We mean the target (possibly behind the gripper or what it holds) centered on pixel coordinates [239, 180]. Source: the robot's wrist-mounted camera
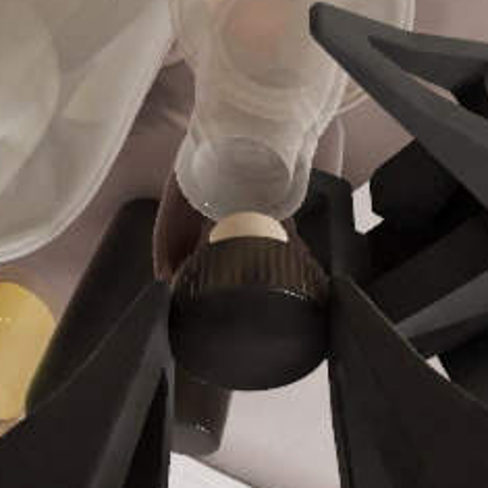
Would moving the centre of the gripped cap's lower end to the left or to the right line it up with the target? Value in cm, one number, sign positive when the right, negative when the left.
-0.50
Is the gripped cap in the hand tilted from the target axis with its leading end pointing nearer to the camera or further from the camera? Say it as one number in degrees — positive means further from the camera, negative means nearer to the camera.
+6
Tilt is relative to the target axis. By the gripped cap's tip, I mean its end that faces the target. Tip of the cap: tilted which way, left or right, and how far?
10° to the left
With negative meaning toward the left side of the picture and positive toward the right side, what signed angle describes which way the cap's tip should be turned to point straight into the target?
+10°
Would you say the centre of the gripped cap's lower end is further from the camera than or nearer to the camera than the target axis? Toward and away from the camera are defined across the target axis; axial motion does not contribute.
Nearer
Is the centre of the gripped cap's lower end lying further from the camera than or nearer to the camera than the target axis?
Nearer
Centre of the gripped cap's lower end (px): [248, 239]
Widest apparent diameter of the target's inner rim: 103 px
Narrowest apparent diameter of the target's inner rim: 79 px
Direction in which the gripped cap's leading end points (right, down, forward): [0.00, -0.44, 0.90]
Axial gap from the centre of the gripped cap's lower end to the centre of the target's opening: 1.92 cm
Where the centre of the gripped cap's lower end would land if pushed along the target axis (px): [262, 180]
